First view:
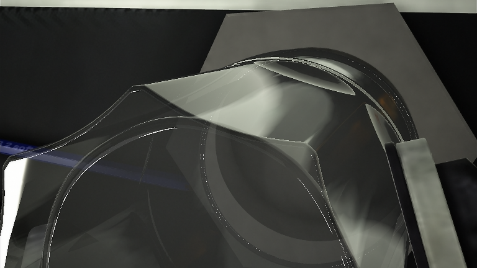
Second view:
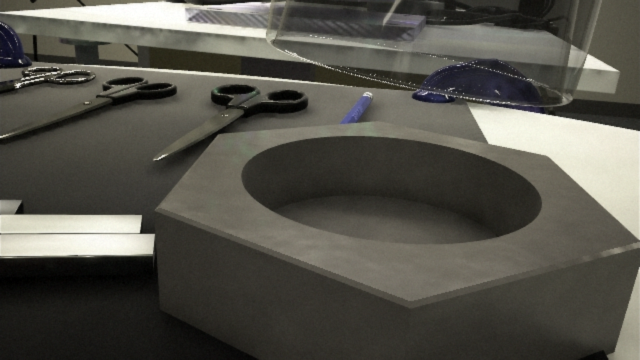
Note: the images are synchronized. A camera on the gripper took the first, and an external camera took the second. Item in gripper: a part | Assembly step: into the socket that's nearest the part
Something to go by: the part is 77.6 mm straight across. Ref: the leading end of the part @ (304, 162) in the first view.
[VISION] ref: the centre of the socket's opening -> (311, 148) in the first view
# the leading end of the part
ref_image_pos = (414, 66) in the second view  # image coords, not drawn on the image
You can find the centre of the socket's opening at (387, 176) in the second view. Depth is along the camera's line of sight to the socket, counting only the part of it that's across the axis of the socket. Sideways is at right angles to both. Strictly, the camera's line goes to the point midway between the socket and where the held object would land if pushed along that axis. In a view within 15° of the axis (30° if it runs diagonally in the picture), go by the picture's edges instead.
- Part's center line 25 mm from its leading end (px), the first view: (290, 176)
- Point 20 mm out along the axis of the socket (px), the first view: (304, 162)
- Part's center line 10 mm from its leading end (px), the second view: (423, 26)
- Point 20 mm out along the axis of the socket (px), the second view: (395, 107)
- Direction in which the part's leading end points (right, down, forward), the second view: [-0.17, 0.93, 0.34]
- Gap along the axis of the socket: 31.4 mm
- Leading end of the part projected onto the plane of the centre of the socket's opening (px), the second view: (401, 179)
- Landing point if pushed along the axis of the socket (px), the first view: (315, 139)
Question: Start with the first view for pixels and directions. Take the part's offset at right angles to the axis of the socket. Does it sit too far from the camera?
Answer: No.
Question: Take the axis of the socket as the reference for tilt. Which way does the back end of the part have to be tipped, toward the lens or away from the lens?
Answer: Away from the lens
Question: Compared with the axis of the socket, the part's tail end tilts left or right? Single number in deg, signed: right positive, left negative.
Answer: -4
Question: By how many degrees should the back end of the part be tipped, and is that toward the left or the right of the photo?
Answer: 4°, toward the right.
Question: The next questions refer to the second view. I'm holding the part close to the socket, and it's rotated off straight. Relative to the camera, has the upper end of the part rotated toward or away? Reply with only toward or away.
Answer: away
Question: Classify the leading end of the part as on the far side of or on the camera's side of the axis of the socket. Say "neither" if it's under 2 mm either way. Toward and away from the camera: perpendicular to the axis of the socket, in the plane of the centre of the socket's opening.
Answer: neither
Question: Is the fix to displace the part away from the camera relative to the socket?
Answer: Yes
